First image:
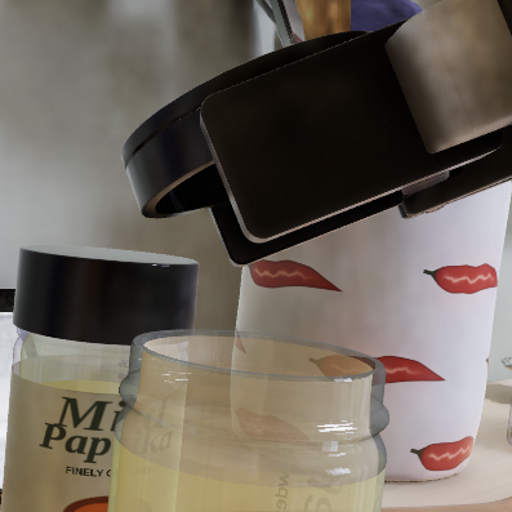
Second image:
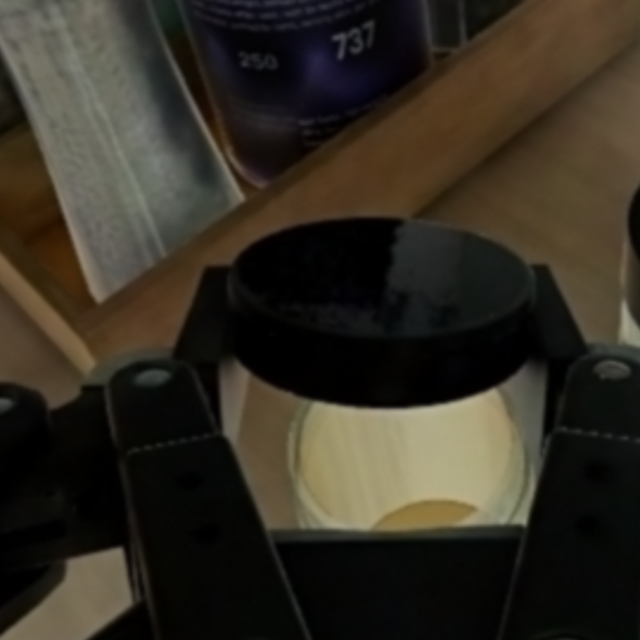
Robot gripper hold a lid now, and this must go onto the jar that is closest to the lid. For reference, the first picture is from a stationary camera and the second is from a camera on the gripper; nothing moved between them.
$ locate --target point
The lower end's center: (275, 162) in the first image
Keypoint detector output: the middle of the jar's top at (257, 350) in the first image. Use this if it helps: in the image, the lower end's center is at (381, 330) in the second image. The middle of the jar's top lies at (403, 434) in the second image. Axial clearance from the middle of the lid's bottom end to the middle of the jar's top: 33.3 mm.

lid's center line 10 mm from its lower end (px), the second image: (382, 275)
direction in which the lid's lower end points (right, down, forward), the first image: [0.37, 0.93, -0.09]
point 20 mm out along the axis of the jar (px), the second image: (390, 375)
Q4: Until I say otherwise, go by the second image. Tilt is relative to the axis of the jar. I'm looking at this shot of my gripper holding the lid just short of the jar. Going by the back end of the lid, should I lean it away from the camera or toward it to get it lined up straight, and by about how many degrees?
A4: Toward the camera, 26°
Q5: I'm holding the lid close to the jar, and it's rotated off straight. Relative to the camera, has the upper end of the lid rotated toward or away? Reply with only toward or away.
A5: away
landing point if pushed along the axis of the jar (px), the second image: (403, 433)
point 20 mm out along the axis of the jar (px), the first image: (268, 238)
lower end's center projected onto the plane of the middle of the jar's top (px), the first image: (256, 349)
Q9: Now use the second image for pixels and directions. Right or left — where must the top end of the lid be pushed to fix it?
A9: It must be pushed to the left.
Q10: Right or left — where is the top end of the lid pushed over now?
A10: It is pushed over to the right.
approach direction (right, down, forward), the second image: [0.10, 0.69, 0.72]
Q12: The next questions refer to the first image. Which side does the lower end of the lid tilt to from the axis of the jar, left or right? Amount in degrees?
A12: right, 28°
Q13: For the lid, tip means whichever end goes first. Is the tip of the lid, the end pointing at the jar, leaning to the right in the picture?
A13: Yes
